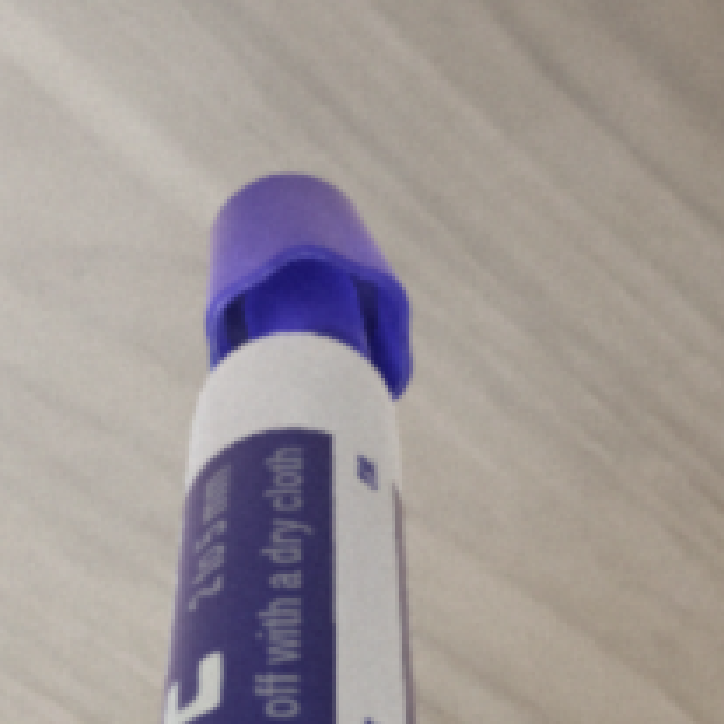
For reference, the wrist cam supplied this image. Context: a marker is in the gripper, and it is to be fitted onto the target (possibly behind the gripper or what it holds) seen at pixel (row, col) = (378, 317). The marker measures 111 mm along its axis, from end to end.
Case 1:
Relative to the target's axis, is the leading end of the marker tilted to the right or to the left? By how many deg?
6° right
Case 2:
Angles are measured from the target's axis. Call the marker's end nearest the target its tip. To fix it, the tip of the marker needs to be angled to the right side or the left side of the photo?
It needs to be angled to the left side.
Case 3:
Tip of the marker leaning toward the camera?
No
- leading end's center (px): (295, 421)
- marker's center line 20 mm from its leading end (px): (293, 542)
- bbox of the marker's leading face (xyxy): [195, 331, 395, 508]
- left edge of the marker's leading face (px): (197, 437)
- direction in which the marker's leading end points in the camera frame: [-0.02, -0.51, 0.86]
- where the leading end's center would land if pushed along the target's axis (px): (287, 382)
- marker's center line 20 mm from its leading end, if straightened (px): (319, 543)
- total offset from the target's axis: 2.6 mm
